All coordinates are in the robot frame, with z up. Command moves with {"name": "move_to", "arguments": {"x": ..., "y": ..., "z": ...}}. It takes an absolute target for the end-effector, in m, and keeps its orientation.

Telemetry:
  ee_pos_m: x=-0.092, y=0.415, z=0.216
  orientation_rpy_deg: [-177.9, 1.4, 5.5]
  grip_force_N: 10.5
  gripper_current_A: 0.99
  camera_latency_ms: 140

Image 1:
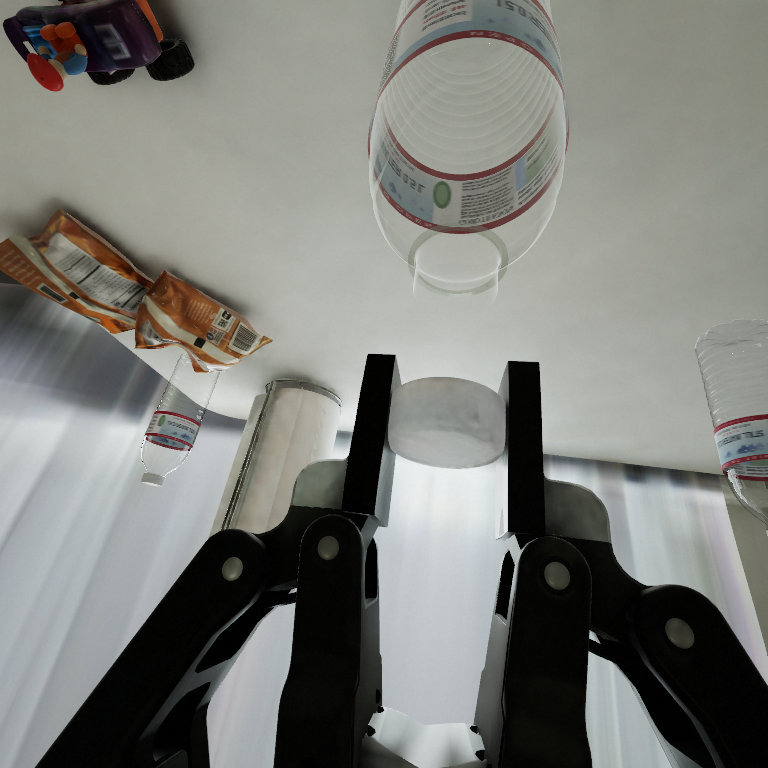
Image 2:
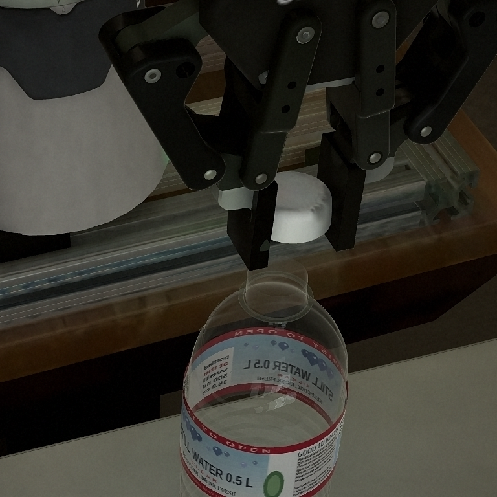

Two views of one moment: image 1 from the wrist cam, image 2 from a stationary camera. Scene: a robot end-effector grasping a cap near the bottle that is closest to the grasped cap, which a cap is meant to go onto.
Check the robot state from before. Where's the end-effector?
x=-0.092, y=0.415, z=0.216
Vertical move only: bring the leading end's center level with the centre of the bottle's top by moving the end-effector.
{"name": "move_to", "arguments": {"x": -0.092, "y": 0.415, "z": 0.185}}
